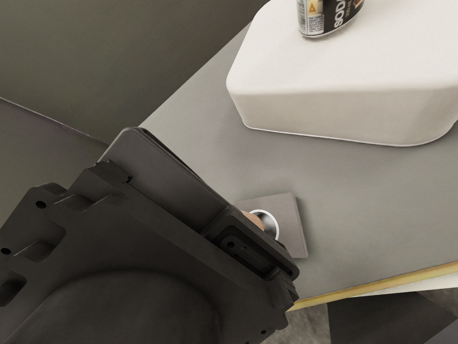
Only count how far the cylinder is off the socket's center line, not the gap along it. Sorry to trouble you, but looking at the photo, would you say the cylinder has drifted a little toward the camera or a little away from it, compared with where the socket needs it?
away
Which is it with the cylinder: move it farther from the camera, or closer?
Move it closer to the camera, 14.4 mm.
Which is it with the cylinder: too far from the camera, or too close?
Too far from the camera, 14.4 mm.
